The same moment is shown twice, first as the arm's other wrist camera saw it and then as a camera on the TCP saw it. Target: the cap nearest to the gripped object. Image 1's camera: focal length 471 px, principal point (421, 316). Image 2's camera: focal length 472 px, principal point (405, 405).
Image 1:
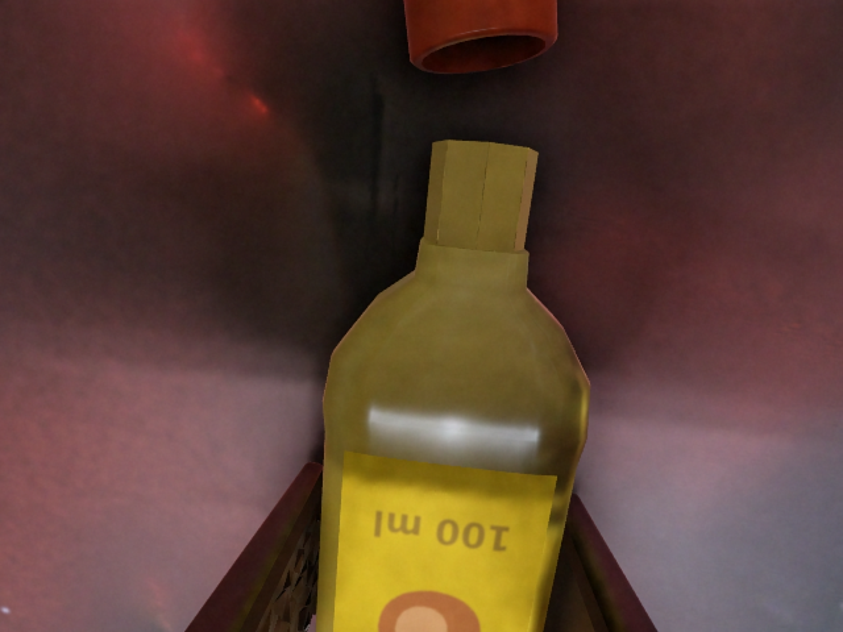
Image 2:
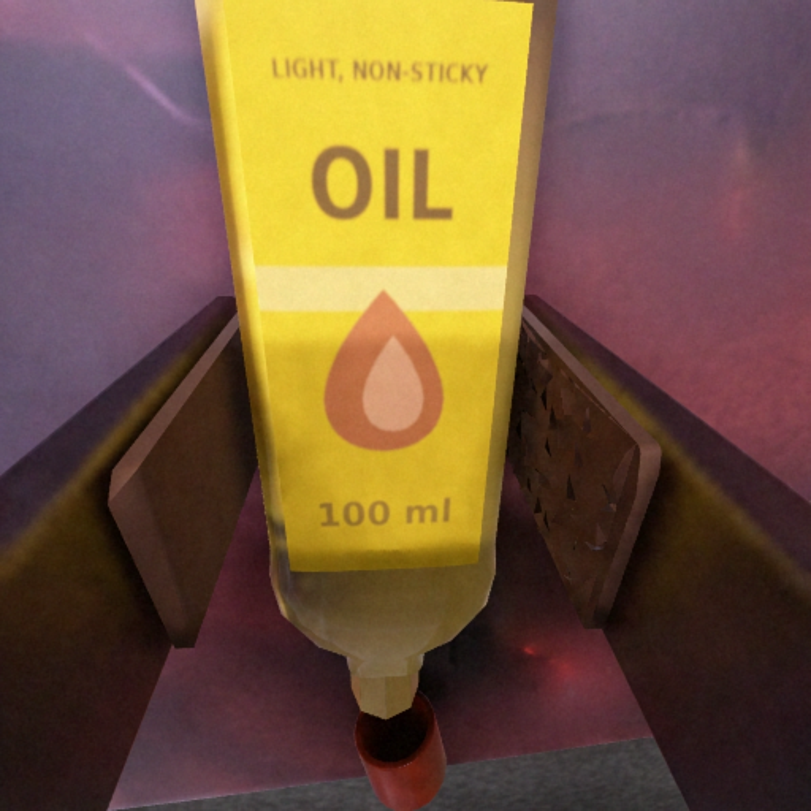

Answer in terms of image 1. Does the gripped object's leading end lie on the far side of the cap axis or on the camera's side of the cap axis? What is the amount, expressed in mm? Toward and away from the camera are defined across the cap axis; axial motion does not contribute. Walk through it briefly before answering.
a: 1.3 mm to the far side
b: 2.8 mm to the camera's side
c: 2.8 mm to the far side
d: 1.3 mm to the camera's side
Image 1: leading end at (485, 147), cap at (482, 55)
Image 2: leading end at (385, 685), cap at (393, 723)
Let g be the gap along the axis, d the offset away from image 1's camera, and s the offset to the right in image 1
s ≈ -0.5 mm
In image 1 it looks 12.1 mm out along the axis: 0.97 g + 0.23 d = 12.1
In image 2 it looks 7.7 mm out along the axis: 0.55 g + 0.82 d + 0.16 s = 7.7
Solving: g = 12.2 mm, d = 1.3 mm
Answer: a
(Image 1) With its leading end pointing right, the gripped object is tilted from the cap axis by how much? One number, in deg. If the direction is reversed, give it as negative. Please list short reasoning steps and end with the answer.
Leading end at (485, 147)
50 mm back along its center line: (448, 443)
If it were straight, that would be at (506, 443)
The difference has a component of 57.0 px left
At about 5.65 px/mm, that's 57.0 / 5.65 = 10.1 mm
Its rear end leans asin(10.1 / 50) = 12° that way, so its leading end points right
Answer: 12
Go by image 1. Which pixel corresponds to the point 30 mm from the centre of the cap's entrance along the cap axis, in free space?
(497, 266)
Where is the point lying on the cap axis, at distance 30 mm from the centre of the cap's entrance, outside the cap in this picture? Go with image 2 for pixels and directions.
(366, 639)
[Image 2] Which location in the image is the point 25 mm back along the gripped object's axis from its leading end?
(384, 609)
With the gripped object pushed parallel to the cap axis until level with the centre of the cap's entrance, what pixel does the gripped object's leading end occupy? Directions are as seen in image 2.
(395, 716)
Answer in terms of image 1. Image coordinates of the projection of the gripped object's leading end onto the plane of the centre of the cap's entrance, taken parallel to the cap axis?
(479, 59)
